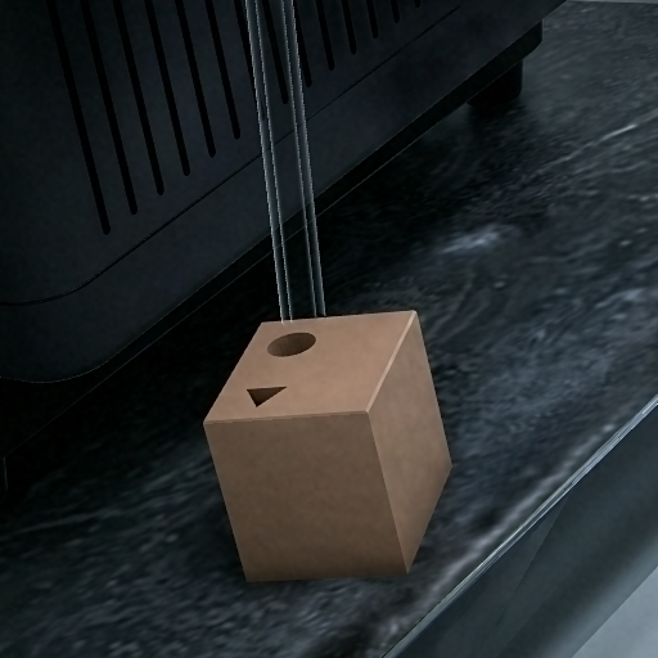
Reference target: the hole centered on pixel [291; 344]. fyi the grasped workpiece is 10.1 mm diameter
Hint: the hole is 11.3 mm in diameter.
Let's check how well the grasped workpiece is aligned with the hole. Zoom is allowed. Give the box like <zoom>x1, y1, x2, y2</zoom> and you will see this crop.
<zoom>140, 170, 390, 420</zoom>
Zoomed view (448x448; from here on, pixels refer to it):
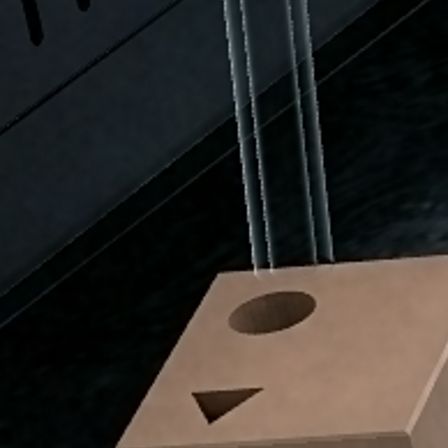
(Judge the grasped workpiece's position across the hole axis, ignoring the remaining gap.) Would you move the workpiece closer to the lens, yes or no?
Yes
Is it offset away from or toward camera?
Away
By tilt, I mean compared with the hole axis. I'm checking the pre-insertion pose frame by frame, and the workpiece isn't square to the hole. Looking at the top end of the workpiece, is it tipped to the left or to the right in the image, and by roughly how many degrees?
To the right, about 7°
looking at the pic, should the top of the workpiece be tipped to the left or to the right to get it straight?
left
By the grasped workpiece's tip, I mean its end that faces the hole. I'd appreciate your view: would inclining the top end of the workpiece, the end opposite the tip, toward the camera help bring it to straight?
Yes
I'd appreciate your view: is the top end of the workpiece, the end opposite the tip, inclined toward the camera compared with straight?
No
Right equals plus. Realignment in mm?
-4.1 mm
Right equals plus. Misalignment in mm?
4.1 mm
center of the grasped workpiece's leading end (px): [294, 269]
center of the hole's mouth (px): [272, 312]
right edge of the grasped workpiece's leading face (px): [333, 264]
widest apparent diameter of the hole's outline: 90 px
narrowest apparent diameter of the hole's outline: 39 px
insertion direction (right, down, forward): [0.22, 0.88, 0.43]
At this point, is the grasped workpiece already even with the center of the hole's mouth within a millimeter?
yes
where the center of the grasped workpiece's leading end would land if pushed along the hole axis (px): [295, 274]
